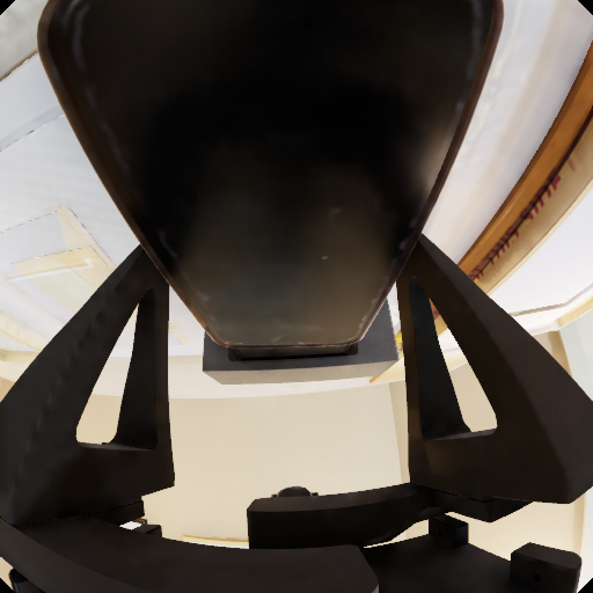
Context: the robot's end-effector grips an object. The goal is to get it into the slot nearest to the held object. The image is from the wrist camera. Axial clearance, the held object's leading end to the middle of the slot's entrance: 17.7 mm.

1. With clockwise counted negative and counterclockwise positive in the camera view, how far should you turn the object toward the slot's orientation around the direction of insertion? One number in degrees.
+2°
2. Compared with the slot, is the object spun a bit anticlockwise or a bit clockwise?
clockwise
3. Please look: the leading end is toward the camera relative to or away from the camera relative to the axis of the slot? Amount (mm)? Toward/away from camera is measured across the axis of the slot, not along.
0.0 mm
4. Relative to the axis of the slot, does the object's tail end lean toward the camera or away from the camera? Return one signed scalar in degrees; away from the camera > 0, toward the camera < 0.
1
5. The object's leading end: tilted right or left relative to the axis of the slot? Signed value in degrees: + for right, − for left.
0
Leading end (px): x=288, y=340
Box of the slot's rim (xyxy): [228, 337, 358, 361]
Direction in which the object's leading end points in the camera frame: [0.01, 0.47, 0.88]
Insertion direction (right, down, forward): [0.01, 0.46, 0.89]
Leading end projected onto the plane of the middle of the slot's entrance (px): x=289, y=350
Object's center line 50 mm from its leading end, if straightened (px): x=284, y=296
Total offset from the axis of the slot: 1.9 mm
